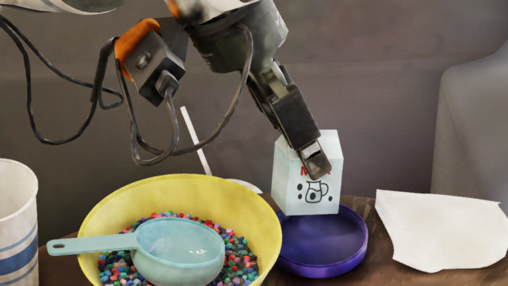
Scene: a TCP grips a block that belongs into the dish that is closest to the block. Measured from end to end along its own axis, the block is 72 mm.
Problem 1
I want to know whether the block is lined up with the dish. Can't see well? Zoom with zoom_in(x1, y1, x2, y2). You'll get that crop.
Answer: zoom_in(200, 66, 420, 286)
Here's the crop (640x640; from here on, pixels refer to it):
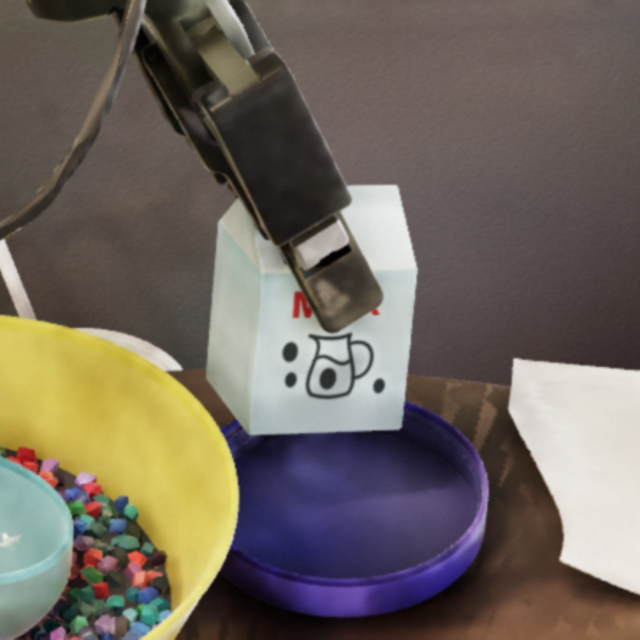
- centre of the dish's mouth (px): (340, 482)
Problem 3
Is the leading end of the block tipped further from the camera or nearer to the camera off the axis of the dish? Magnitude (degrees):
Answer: 18 deg nearer
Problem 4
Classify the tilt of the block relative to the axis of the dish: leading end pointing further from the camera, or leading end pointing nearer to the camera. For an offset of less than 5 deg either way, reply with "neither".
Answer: nearer
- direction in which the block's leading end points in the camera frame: [-0.06, 0.94, 0.33]
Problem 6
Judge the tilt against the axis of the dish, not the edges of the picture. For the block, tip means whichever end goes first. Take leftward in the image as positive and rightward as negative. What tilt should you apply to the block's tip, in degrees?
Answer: -5°
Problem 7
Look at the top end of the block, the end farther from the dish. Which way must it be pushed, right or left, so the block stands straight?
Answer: Left
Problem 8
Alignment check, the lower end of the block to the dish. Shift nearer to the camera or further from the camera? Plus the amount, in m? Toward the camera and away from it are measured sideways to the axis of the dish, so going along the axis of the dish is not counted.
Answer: 0.0209 m nearer
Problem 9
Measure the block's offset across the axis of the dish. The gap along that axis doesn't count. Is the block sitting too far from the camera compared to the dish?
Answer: Yes
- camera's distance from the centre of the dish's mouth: 112.1 cm
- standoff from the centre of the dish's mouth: 0.0142 m
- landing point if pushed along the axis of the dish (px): (302, 438)
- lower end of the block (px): (302, 404)
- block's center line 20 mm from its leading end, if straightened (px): (301, 356)
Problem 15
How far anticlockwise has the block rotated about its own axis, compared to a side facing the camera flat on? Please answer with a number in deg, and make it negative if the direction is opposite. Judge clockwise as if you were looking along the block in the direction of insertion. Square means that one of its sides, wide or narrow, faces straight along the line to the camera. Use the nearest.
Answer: 19
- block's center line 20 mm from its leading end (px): (307, 346)
